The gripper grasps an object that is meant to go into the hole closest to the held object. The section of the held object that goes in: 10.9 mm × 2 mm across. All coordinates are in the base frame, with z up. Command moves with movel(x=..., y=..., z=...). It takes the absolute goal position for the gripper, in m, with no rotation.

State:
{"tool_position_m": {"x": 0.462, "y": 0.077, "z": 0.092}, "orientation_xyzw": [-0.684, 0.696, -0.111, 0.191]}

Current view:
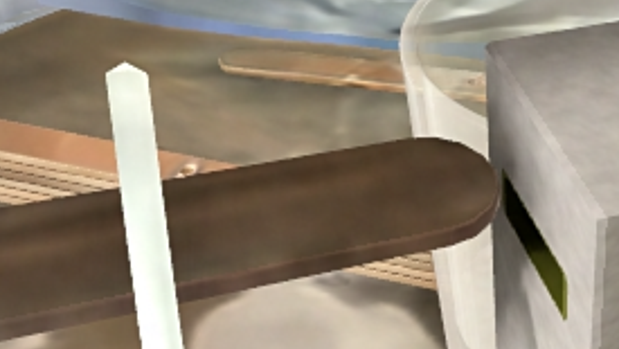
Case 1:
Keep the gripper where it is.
movel(x=0.462, y=0.077, z=0.092)
